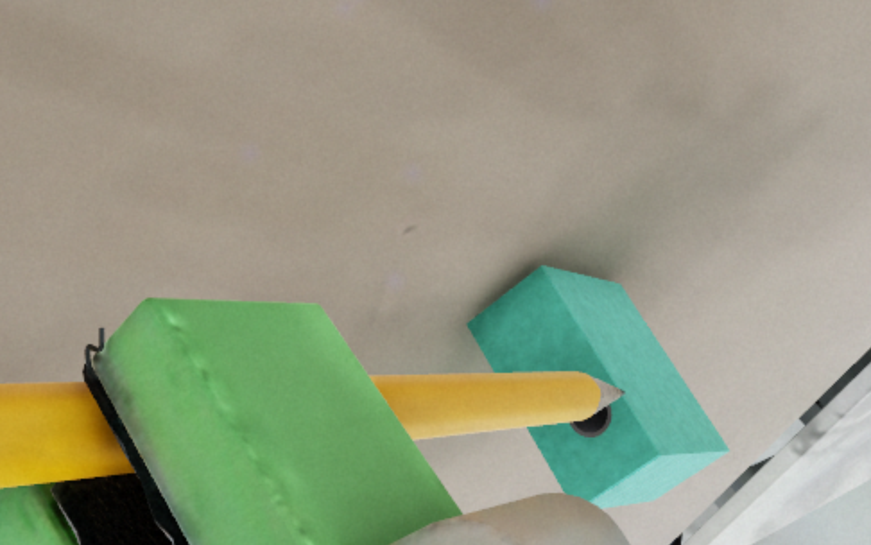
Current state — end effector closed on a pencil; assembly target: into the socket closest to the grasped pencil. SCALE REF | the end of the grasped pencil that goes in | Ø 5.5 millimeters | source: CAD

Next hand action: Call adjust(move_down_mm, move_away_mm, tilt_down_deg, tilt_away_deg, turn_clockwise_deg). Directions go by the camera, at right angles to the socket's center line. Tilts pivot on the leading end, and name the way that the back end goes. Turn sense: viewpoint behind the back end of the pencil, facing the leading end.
adjust(3.5, 6.3, -2, 3, 0)
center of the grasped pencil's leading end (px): (623, 392)
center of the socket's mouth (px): (589, 413)
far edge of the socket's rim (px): (571, 412)
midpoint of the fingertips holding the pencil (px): (157, 405)
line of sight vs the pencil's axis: 19°
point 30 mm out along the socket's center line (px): (505, 412)
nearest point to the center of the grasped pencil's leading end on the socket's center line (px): (587, 413)
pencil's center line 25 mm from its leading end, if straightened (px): (557, 389)
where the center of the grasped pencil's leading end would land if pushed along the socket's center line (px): (625, 392)
